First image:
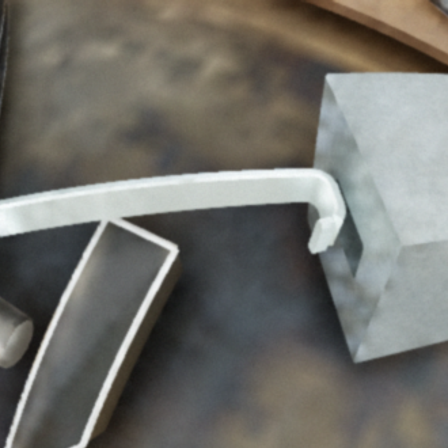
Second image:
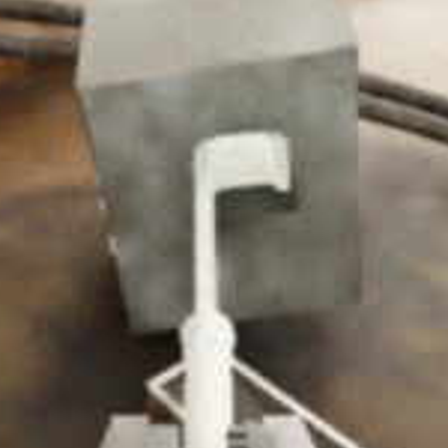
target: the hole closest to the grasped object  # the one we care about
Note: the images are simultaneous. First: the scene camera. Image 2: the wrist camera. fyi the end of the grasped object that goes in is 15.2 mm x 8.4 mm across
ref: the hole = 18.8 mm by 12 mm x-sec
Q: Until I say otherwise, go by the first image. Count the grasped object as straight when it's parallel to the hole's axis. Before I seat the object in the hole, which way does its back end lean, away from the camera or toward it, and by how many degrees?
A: Toward the camera, by 7 degrees.
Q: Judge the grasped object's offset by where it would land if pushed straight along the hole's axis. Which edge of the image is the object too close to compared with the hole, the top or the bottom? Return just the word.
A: top
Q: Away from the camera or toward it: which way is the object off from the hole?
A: toward
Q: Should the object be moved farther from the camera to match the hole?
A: Yes
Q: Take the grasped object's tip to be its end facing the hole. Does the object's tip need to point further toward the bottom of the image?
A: No
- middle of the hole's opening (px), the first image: [345, 228]
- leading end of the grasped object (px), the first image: [336, 208]
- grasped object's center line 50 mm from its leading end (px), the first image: [71, 233]
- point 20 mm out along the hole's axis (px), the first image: [250, 243]
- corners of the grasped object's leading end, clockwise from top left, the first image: [334, 171], [351, 219], [339, 246], [323, 199]
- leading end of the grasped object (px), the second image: [241, 158]
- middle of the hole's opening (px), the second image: [245, 186]
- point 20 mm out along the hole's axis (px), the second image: [252, 247]
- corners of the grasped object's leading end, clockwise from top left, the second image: [203, 137], [275, 127], [278, 178], [208, 187]
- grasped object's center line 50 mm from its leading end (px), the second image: [254, 283]
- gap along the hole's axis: 2.7 mm
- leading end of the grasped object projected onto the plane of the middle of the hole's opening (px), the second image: [240, 150]
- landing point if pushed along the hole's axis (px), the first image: [349, 206]
